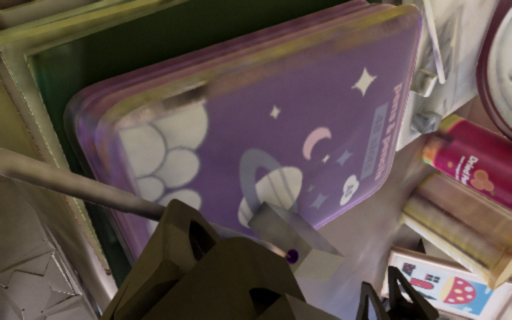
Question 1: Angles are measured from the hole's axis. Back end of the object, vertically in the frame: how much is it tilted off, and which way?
3°, up
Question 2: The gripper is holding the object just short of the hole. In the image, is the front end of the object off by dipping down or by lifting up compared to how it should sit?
down
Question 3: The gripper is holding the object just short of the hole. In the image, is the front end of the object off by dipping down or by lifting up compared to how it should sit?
down
